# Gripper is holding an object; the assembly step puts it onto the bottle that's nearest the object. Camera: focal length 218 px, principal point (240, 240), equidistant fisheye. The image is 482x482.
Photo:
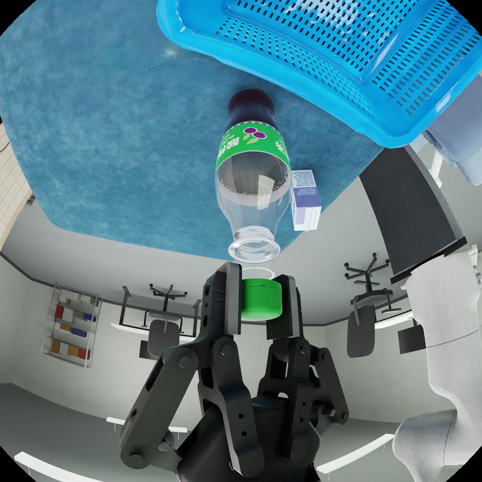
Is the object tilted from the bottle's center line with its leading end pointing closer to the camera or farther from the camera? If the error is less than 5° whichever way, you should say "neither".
neither
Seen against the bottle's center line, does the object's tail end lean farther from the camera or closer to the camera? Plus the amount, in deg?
0°
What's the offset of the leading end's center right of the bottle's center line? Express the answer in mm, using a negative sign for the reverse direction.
0
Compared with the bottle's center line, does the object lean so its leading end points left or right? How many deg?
Left, 1°
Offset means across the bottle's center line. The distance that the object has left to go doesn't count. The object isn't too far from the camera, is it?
No, it isn't.
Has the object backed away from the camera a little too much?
No
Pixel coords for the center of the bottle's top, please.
(254, 275)
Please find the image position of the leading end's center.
(254, 287)
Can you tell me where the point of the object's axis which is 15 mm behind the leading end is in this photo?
(255, 313)
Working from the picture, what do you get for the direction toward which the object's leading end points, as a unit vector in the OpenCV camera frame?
[0.01, -0.86, 0.51]
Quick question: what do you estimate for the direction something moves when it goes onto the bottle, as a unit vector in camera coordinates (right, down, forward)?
[0.02, -0.86, 0.51]
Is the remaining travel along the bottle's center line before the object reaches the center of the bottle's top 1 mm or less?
No
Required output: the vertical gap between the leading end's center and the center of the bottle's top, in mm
9 mm
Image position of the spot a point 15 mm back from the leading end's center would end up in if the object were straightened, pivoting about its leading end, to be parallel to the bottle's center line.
(254, 313)
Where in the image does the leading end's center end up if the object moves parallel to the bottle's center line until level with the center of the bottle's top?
(254, 273)
